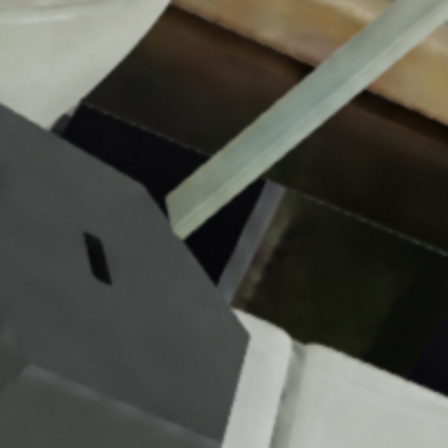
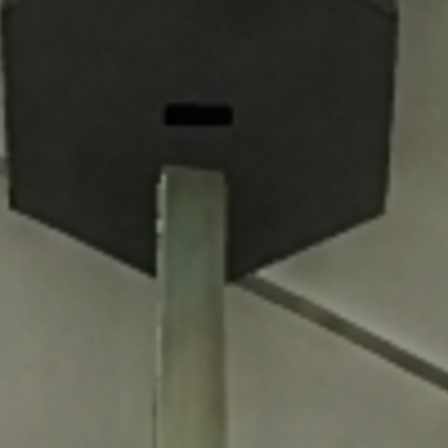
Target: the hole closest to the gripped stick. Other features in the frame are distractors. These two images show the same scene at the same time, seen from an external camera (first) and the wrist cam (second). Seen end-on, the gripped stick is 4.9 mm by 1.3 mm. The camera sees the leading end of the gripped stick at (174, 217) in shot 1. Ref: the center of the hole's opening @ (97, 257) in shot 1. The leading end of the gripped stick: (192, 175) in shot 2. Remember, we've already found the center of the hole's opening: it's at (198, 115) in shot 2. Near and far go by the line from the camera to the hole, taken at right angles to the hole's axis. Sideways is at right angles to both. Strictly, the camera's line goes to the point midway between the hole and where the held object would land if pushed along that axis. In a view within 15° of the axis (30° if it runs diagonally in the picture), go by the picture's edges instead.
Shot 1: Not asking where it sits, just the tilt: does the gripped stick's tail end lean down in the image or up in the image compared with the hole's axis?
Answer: Down
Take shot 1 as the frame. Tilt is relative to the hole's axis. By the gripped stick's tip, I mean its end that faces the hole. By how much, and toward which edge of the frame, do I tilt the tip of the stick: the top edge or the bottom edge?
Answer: 4° toward the bottom edge
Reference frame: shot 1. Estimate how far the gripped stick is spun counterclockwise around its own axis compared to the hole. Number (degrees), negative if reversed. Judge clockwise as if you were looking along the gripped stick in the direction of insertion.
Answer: -8
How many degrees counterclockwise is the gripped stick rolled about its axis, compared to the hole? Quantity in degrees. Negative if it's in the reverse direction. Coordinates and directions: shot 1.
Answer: -8
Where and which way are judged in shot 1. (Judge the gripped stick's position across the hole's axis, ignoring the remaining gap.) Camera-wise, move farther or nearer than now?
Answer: Nearer
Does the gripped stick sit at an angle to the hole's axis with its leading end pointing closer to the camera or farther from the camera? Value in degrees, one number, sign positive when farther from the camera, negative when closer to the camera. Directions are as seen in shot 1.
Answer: -4
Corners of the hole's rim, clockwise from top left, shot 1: (82, 229), (101, 239), (112, 286), (93, 277)
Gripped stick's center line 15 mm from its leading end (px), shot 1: (321, 93)
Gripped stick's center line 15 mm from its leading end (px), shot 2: (191, 283)
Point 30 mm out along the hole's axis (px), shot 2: (191, 295)
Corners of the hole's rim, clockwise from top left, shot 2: (163, 104), (233, 105), (232, 127), (163, 125)
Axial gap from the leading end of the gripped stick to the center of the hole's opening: 6.5 mm
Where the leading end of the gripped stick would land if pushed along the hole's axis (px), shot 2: (194, 140)
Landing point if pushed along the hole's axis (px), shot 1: (119, 271)
